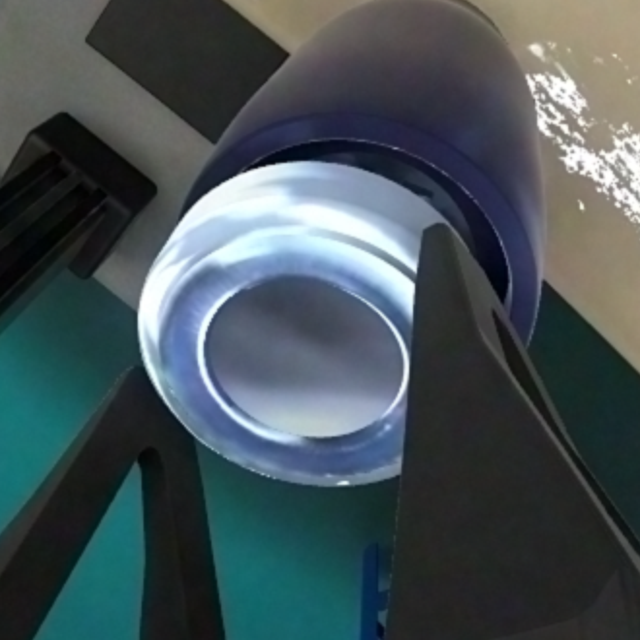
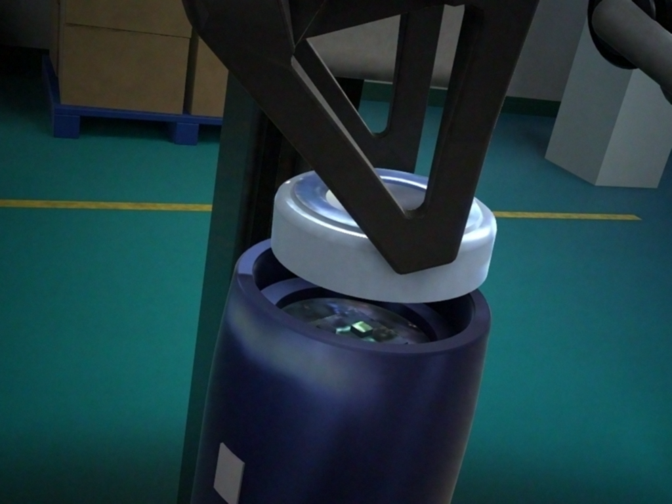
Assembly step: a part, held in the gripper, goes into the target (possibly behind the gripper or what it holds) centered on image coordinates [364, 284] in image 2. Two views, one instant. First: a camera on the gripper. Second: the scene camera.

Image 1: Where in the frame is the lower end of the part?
(319, 315)

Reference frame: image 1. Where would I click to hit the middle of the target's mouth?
(347, 295)

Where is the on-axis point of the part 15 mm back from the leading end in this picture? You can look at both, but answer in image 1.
(304, 366)

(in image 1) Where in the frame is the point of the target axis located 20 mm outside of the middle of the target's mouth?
(327, 353)

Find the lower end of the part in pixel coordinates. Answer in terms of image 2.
(379, 250)

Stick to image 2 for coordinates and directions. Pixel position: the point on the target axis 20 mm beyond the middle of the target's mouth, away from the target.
(378, 217)

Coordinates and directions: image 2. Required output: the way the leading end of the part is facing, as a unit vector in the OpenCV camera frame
[-0.11, 0.91, 0.41]

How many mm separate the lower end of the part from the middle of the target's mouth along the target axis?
9 mm

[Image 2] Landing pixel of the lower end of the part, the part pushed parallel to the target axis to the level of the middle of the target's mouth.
(372, 281)

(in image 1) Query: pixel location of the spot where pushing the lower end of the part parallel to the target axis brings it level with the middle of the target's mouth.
(329, 290)

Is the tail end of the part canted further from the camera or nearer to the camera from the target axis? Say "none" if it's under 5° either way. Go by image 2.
none

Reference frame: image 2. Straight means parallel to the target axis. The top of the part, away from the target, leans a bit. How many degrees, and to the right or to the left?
4° to the left

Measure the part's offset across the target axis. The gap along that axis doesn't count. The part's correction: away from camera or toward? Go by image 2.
Toward the camera.

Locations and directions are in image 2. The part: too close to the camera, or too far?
Too far
